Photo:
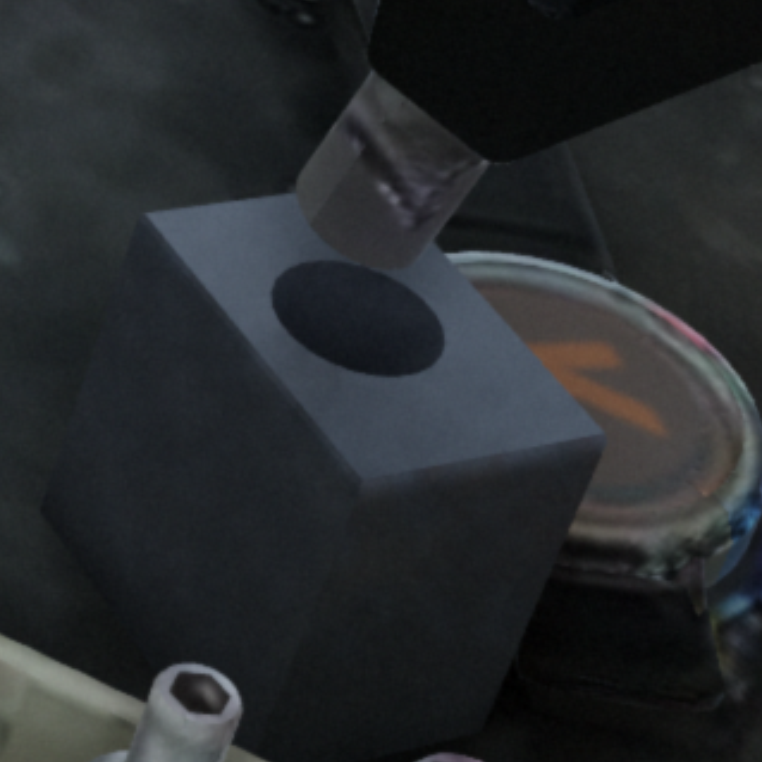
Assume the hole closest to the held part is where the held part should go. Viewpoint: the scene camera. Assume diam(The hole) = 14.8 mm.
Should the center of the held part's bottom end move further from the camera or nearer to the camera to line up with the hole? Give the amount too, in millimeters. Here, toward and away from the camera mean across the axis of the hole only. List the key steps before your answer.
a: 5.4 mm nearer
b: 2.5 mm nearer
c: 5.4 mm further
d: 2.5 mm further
Lower end at (356,219), hole at (358,317)
Gap along the axis ≈ 5.4 mm
Pushed straight in, it lands at (337,270)
Its miss has a component of 36.6 px further from the camera
Scale that way ≈ 6.79 px/mm
Offset = 36.6 / 6.79 = 5.4 mm
Answer: a
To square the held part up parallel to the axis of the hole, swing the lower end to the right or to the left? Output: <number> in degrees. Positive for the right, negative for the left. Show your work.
Lower end at (356,219)
10 mm back along its center line: (417,135)
If it were straight, that would be at (393,122)
The difference has a component of 27.3 px to the right
At about 12.42 px/mm, that's 27.3 / 12.42 = 2.2 mm
Its top leans asin(2.2 / 10) = 13° that way, so its lower end points to the left
Answer: 13
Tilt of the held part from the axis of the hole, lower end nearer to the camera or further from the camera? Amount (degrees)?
1° further
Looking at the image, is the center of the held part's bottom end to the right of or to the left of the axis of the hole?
Left
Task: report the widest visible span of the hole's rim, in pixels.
182
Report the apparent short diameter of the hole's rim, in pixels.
102
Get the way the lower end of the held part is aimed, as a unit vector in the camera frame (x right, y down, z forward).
[-0.45, 0.72, 0.53]
